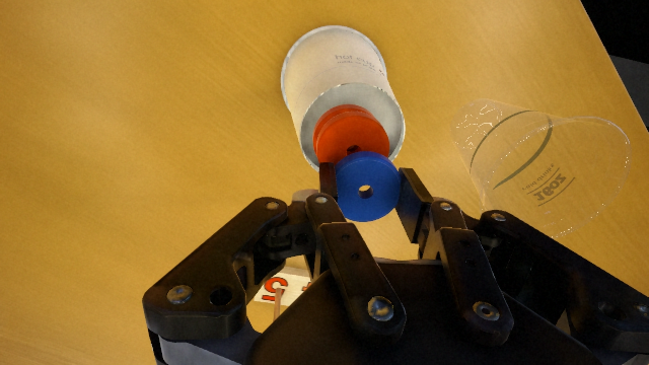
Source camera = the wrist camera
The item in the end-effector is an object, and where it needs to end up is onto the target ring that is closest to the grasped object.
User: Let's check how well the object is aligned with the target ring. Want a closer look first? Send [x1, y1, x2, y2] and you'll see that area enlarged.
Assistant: [240, 70, 460, 290]
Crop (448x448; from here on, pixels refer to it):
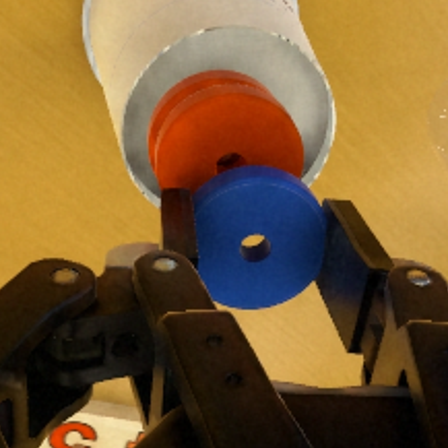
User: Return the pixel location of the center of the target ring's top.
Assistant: (231, 167)
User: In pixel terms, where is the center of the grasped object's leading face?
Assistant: (249, 230)
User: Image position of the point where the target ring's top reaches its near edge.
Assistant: (209, 101)
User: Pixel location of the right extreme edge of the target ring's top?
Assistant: (303, 143)
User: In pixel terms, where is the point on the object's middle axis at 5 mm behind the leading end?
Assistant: (252, 239)
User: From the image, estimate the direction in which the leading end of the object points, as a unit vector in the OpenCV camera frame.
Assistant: [-0.03, -0.45, 0.89]
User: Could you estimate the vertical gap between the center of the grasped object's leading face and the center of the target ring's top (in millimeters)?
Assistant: 3 mm
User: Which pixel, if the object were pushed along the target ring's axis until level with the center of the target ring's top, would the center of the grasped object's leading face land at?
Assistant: (247, 224)
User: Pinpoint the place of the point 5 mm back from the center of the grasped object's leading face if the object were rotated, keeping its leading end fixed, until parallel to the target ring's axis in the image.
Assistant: (253, 241)
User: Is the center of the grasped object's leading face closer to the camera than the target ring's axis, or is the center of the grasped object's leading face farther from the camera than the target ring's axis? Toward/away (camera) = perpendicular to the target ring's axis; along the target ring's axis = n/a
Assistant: farther
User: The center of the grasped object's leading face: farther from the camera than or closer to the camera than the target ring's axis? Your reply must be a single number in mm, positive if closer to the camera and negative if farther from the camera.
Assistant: -18
